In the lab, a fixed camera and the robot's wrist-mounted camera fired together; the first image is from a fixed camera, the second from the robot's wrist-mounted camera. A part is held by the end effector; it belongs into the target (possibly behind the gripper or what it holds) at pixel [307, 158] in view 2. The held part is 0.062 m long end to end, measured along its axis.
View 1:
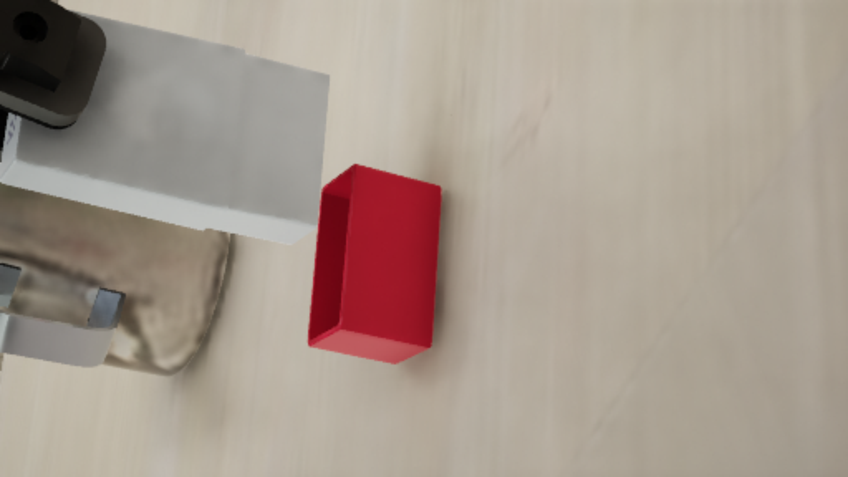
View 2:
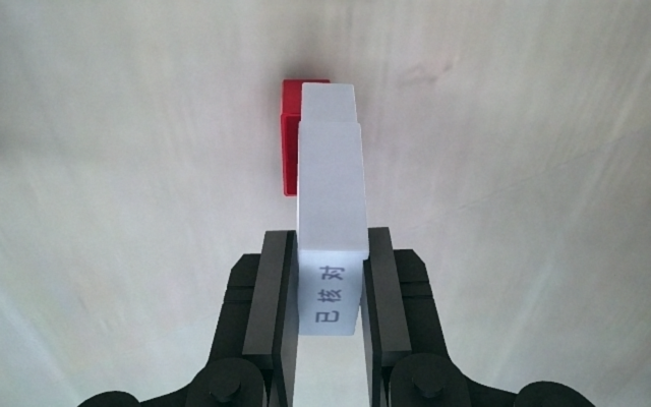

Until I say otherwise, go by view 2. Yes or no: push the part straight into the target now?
No. Shift the part 6.1 mm left and 17.6 mm away from the camera. Then guide it straight in.
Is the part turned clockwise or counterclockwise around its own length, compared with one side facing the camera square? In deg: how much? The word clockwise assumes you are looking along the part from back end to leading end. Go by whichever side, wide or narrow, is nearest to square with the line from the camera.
Clockwise, 4 deg
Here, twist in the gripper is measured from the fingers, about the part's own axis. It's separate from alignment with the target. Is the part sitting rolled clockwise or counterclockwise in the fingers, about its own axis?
Clockwise
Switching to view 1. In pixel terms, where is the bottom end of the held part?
(310, 159)
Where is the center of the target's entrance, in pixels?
(330, 254)
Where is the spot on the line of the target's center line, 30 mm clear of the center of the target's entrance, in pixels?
(198, 223)
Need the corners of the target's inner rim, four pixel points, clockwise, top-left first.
(322, 189), (353, 167), (339, 325), (308, 342)
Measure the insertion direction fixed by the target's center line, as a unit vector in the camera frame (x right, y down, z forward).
[0.88, 0.22, 0.42]
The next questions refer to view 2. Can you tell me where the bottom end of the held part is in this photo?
(324, 131)
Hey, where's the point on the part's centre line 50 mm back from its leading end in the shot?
(328, 256)
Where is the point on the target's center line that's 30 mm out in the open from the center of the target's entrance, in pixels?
(308, 219)
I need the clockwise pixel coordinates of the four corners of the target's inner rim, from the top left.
(283, 115), (331, 115), (328, 194), (286, 194)
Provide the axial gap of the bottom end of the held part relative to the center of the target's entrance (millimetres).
8.9 mm
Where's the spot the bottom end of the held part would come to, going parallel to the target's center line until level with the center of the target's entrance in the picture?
(323, 115)
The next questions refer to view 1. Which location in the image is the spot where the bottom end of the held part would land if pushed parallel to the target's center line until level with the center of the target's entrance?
(348, 169)
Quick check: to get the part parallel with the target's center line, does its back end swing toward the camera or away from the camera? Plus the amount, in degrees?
Toward, 1 deg
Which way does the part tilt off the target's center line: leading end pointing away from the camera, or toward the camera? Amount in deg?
Toward, 1 deg
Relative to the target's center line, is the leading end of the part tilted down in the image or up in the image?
Up
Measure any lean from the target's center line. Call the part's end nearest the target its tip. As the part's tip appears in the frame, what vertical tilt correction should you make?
Tip tilted down
